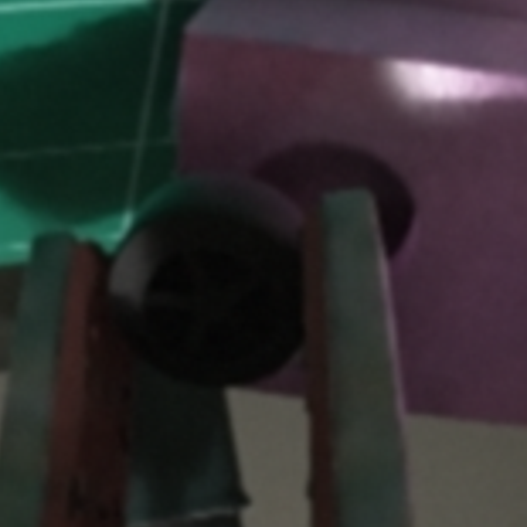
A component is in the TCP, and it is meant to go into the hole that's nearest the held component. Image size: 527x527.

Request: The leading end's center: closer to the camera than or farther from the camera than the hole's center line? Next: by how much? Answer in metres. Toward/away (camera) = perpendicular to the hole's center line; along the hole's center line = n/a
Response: 0.0006 m closer
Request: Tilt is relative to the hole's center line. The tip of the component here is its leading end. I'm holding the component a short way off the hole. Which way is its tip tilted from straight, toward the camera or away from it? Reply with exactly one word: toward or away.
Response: away
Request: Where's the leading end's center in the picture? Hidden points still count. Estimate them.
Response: (223, 260)
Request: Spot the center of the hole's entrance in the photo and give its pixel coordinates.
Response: (322, 228)
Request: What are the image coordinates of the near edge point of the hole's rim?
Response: (344, 143)
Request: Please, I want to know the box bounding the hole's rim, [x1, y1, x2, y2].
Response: [229, 141, 417, 306]
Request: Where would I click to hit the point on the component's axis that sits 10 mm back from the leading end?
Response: (209, 301)
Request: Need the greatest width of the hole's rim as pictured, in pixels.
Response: 189
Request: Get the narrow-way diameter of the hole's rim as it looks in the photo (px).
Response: 164
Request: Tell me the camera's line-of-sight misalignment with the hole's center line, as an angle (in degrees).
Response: 29.3
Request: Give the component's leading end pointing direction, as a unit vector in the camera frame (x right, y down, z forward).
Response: [0.18, -0.37, 0.91]
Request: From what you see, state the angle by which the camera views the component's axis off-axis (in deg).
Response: 29.2
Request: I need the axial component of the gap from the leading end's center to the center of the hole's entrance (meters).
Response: 0.0146
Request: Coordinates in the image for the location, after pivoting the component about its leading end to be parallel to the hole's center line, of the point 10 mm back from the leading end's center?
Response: (208, 306)
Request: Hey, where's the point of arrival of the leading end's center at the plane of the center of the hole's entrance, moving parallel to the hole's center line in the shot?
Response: (242, 206)
